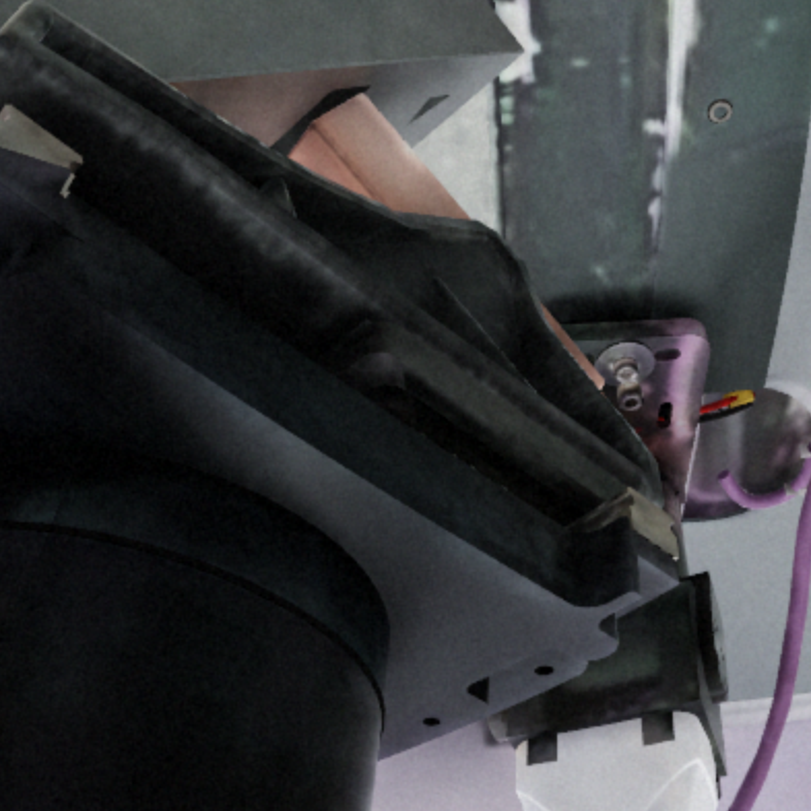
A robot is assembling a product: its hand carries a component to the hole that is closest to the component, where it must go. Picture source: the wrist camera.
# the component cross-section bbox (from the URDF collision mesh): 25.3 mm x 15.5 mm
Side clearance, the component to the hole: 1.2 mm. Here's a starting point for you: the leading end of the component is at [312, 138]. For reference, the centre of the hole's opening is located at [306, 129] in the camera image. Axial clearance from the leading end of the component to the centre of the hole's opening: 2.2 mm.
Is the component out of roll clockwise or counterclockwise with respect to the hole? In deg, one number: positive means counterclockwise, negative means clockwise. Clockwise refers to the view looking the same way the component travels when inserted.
25
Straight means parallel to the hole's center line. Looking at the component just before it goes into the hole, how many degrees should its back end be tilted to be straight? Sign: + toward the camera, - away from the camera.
+2°
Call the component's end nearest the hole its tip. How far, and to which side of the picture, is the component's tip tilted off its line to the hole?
5° to the left
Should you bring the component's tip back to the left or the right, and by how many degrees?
The right, 5°
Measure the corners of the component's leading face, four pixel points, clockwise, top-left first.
[311, 120], [363, 89], [314, 154], [264, 184]
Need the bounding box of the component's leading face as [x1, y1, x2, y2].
[264, 89, 363, 184]
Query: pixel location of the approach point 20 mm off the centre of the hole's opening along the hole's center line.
[363, 208]
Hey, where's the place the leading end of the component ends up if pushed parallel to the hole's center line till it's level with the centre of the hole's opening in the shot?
[306, 130]
